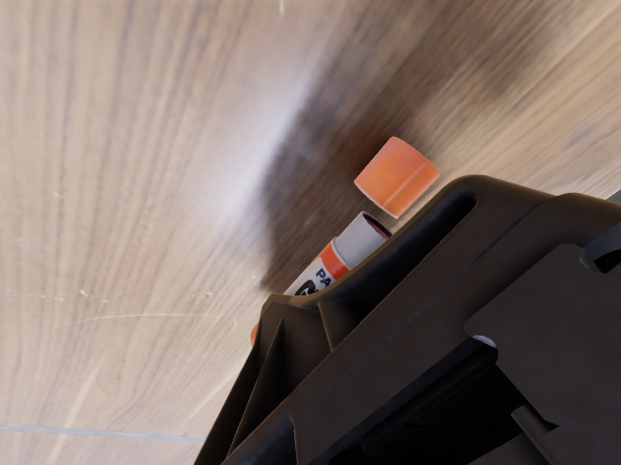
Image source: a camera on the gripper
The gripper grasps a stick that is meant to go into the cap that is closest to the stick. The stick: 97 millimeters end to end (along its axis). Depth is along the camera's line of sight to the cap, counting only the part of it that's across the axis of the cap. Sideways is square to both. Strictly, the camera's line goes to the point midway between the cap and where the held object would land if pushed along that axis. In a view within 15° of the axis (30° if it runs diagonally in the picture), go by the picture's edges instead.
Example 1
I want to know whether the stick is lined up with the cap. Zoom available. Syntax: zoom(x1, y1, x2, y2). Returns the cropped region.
zoom(290, 140, 480, 330)
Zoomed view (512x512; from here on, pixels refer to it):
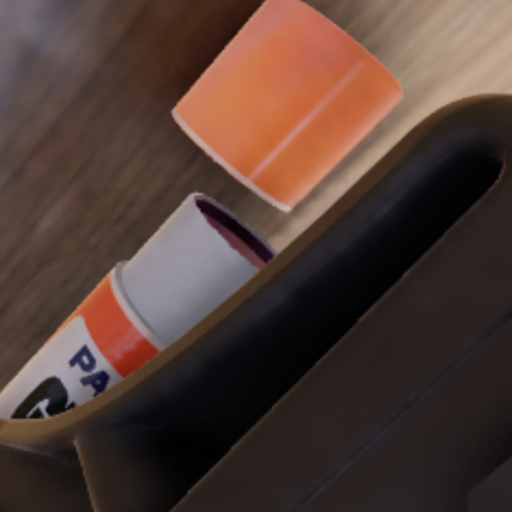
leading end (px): (247, 241)
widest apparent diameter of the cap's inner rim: 142 px
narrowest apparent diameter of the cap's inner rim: 17 px
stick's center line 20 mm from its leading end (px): (167, 321)
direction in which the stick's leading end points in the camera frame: [0.59, -0.71, -0.40]
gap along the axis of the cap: 6.5 mm
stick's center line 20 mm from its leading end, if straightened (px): (166, 320)
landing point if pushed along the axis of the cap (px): (277, 212)
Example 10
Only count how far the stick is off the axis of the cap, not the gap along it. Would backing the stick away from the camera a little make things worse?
No
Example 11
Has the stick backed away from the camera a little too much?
No
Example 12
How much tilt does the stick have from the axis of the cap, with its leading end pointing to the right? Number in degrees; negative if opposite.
0
